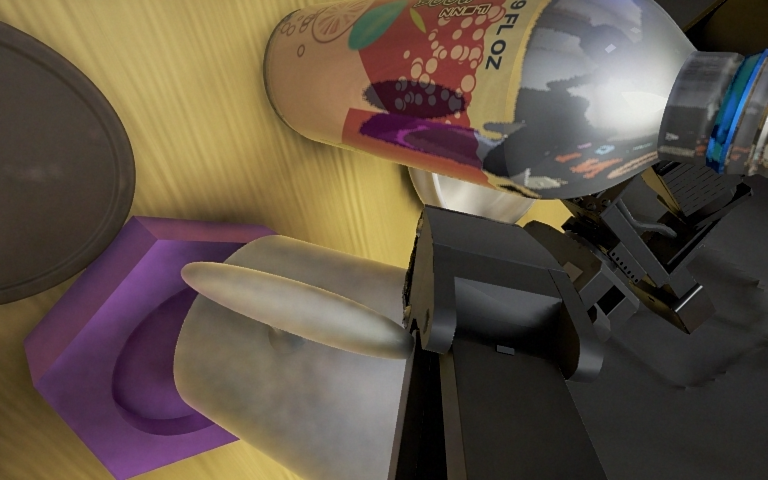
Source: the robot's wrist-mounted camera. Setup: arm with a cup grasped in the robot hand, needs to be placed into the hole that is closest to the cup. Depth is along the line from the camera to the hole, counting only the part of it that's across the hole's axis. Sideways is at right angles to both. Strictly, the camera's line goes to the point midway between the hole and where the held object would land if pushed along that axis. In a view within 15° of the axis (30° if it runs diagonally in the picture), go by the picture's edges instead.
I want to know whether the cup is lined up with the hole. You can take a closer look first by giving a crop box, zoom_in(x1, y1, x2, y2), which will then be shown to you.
zoom_in(0, 70, 410, 480)
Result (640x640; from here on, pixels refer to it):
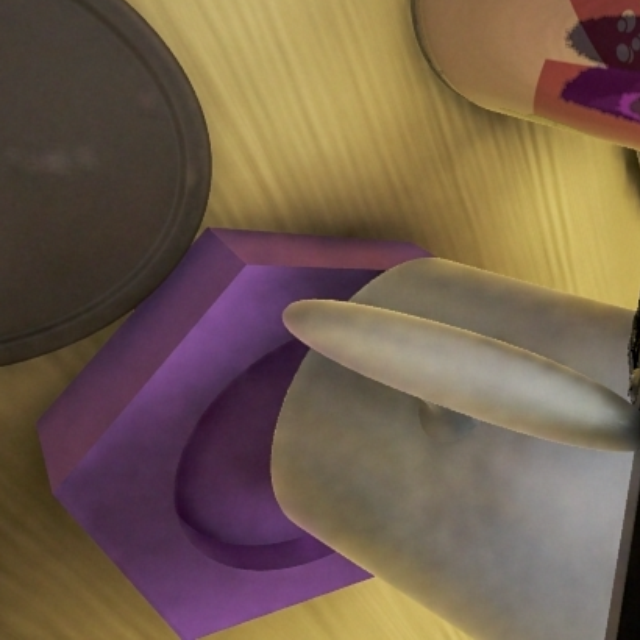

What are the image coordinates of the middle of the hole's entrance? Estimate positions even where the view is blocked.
(335, 445)

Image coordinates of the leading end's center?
(389, 387)

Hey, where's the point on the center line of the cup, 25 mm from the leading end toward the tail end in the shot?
(463, 421)

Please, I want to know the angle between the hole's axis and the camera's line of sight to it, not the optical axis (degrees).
41°

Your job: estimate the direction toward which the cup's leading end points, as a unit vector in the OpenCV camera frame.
[-0.89, -0.29, 0.34]

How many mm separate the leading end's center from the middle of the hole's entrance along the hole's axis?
15.0 mm

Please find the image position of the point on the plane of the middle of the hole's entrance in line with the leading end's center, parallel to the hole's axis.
(364, 365)

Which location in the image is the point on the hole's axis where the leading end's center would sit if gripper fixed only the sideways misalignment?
(357, 472)

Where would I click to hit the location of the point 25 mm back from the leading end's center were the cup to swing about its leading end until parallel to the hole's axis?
(436, 432)

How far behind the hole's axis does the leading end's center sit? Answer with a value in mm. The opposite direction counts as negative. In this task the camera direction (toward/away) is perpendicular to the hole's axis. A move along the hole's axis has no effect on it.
-15.6

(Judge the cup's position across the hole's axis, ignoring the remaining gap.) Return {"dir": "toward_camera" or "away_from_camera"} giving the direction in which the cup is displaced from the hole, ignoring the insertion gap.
{"dir": "toward_camera"}

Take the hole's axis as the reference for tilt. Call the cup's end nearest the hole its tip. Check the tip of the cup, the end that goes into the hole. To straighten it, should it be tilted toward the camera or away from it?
Away from it

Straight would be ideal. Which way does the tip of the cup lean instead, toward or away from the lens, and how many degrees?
Toward the lens, 14°

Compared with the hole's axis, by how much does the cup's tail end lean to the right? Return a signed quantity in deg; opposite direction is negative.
+16

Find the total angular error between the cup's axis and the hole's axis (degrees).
21°
